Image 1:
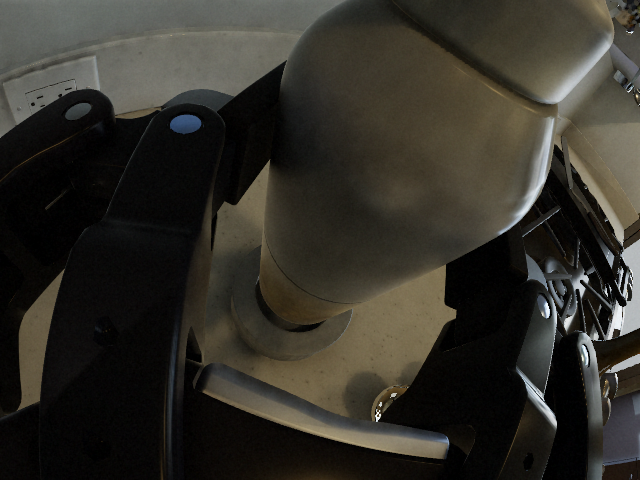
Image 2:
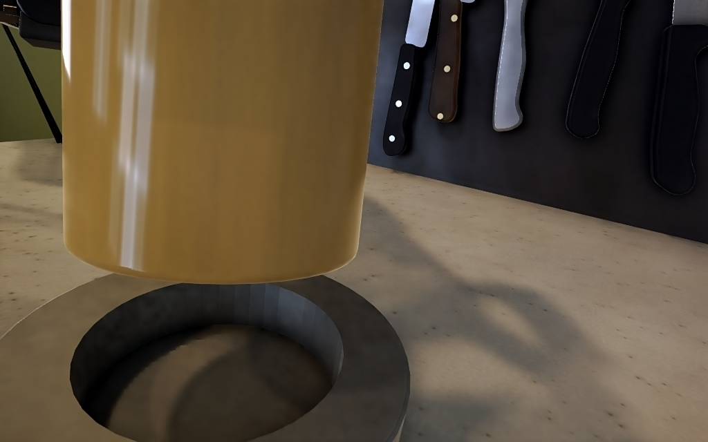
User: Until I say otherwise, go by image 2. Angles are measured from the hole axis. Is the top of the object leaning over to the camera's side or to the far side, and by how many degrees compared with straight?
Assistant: To the far side, 11.3 degrees.

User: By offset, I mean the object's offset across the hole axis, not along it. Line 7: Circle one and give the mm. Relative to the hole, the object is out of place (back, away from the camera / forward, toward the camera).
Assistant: Back, away from the camera, 0.7 mm

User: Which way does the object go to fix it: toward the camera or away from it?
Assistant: Toward the camera, 0.7 mm.
